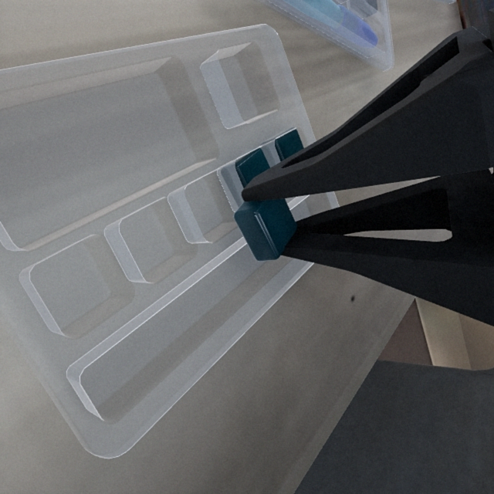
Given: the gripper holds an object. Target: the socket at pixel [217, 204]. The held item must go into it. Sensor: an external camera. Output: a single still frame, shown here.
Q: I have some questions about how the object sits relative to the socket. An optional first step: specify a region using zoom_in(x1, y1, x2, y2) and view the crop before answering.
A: zoom_in(140, 100, 340, 300)
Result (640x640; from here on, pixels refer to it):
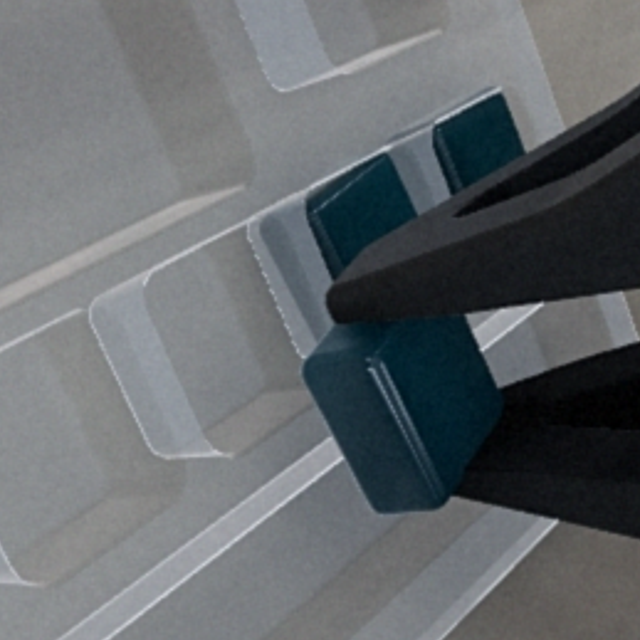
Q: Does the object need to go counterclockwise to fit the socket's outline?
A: No
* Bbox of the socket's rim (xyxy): [134, 206, 347, 467]
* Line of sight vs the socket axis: 42.8°
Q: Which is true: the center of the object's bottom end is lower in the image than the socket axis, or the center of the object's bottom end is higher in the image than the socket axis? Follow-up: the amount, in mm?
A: 9.5 mm lower
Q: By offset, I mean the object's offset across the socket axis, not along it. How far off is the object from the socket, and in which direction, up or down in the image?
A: 9.5 mm down
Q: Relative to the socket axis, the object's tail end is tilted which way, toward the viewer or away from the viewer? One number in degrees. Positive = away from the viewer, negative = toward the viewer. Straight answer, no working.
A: +7.9
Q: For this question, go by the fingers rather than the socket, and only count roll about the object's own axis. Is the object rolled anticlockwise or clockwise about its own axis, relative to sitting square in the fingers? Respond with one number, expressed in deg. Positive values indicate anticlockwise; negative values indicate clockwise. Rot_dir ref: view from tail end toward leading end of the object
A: +5.3
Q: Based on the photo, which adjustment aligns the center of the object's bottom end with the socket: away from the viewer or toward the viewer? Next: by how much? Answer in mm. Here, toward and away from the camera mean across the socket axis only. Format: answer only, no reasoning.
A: 5.2 mm toward
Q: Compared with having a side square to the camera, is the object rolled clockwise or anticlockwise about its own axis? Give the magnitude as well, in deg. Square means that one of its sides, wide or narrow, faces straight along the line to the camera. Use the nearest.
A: 28.6° anticlockwise
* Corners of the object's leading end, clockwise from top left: (369, 270), (440, 418), (369, 524), (287, 368)
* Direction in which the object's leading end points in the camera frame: [-0.80, 0.10, 0.59]
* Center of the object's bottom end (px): (369, 395)
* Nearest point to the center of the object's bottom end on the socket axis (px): (319, 315)
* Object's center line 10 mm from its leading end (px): (446, 382)
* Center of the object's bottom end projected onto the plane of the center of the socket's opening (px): (299, 408)
